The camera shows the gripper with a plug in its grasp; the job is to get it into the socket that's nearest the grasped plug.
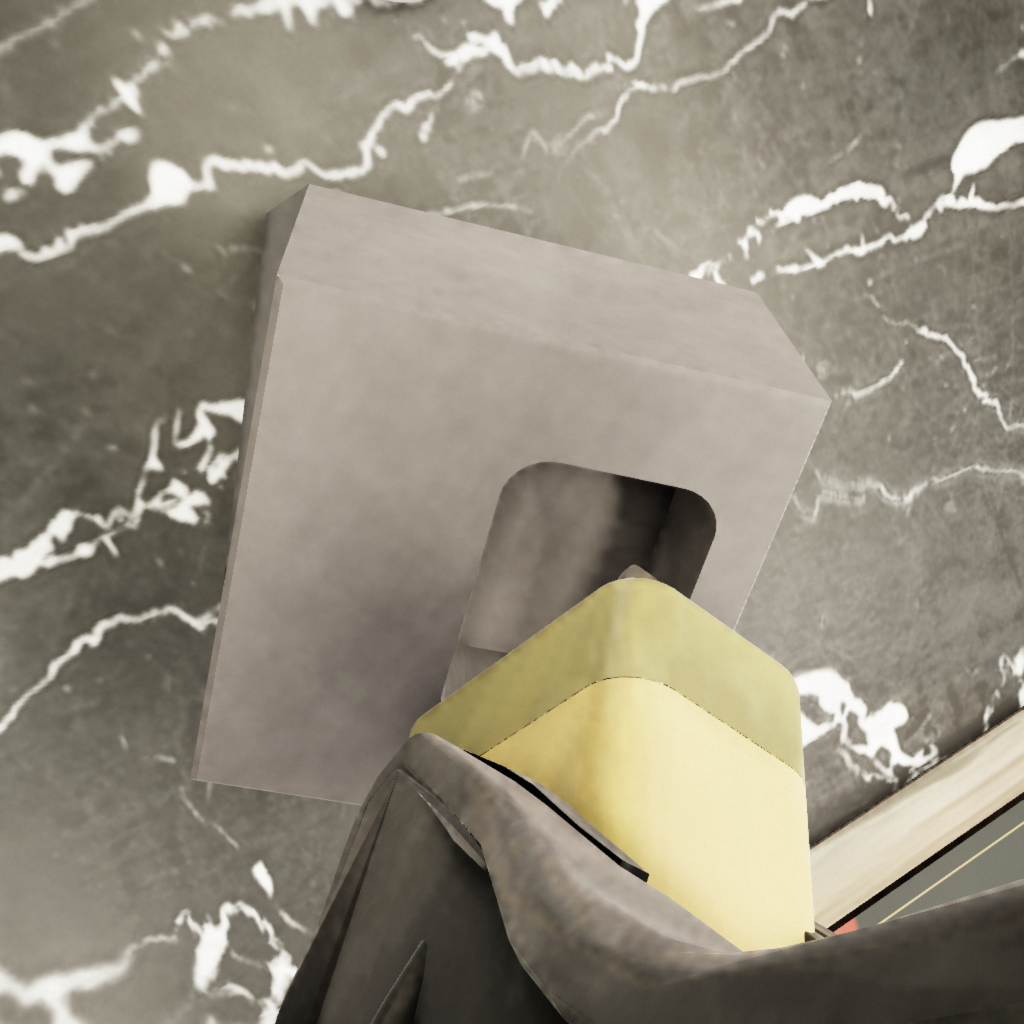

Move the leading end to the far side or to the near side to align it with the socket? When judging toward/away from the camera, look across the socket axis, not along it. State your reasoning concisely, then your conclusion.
Leading end at (605, 599), socket at (573, 617)
Gap along the axis ≈ 6.2 mm
Pushed straight in, it lands at (599, 571)
Its miss has a component of 40.3 px to the near side
Scale that way ≈ 6.56 px/mm
Offset = 40.3 / 6.56 = 6.1 mm
Final answer: far side
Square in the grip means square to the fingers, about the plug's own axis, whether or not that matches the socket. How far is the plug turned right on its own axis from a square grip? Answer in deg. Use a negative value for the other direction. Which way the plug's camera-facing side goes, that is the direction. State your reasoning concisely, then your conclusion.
Across its leading end, its midline runs from (589, 588) to (622, 610)
Square in the fingers, that would run from (587, 589) to (623, 609)
So it's rolled about 7° right
Final answer: 7
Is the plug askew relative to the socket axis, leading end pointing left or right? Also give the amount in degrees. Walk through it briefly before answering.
Leading end at (605, 599)
20 mm back along its center line: (593, 733)
If it were straight, that would be at (629, 705)
The difference has a component of 40.9 px left
At about 9.36 px/mm, that's 40.9 / 9.36 = 4.4 mm
Its rear end leans asin(4.4 / 20) = 13° that way, so its leading end points right
Final answer: right, 13°
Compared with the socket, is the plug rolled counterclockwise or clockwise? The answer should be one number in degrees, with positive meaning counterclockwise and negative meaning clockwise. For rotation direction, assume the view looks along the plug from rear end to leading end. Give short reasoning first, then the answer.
Across its leading end, its midline runs from (589, 588) to (622, 610)
Matched to the socket, that would run from (584, 593) to (626, 605)
So it's rolled about 25° clockwise
Final answer: -25
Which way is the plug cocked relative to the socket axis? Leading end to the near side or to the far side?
near side
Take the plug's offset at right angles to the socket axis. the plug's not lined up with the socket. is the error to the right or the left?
to the right
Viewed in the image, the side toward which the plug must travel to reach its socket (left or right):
Left
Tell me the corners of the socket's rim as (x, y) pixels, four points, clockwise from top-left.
(512, 452), (730, 498), (626, 758), (432, 726)
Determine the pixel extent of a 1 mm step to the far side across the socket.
6.4
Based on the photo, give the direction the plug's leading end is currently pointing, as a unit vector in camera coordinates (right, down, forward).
[0.13, -0.67, 0.73]
